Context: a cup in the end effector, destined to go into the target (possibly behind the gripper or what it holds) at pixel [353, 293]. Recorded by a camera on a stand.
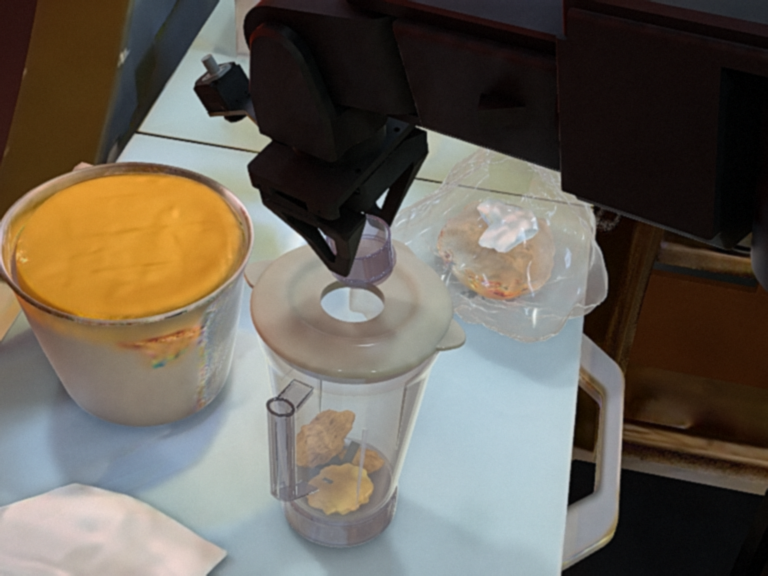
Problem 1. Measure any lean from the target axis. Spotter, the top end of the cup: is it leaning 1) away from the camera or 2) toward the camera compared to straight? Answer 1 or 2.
2
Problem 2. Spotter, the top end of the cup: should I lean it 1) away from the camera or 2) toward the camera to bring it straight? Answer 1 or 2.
1
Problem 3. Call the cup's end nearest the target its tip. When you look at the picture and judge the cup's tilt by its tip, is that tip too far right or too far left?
The tip is too far right.
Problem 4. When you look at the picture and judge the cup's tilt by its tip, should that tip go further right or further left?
The tip should go further left.
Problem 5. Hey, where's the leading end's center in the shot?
(363, 267)
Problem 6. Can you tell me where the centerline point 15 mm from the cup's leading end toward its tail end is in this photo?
(360, 251)
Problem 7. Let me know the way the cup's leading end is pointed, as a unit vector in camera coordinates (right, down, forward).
[0.11, 0.69, 0.71]
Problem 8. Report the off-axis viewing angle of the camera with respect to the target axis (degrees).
49.0
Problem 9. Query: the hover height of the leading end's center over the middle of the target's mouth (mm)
22
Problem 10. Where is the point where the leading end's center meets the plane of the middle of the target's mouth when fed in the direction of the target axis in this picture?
(361, 292)
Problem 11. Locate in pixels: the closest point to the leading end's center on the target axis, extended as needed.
(354, 268)
